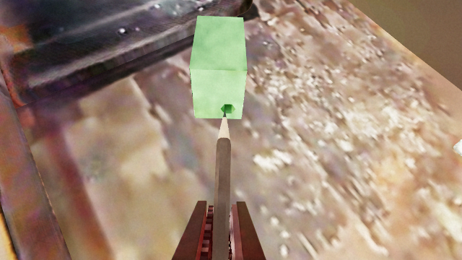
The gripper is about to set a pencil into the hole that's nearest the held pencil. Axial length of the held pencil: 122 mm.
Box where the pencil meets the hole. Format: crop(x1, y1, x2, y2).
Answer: crop(170, 70, 270, 170)
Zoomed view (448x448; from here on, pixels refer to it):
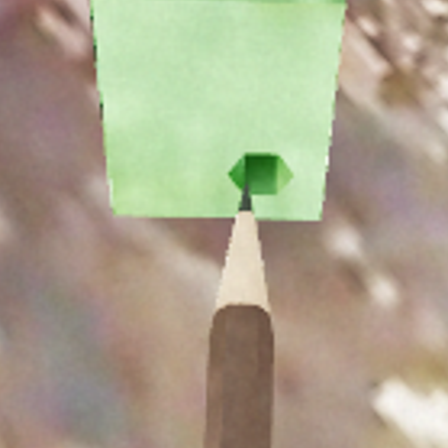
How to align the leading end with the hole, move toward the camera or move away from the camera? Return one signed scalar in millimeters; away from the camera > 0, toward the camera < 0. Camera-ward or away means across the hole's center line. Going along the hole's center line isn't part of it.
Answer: 1.8
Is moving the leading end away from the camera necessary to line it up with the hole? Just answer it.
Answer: yes
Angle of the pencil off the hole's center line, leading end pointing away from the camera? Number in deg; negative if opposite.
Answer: -15
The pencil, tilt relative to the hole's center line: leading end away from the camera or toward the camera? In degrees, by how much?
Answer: 15° toward
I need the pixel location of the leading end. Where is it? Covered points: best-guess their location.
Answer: [246, 184]
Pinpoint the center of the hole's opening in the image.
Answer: [260, 174]
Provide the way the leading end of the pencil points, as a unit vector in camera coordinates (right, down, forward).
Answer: [0.02, -0.92, 0.40]
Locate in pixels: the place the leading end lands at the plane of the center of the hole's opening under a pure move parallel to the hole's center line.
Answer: [246, 164]
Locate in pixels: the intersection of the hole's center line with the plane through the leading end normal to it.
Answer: [260, 195]
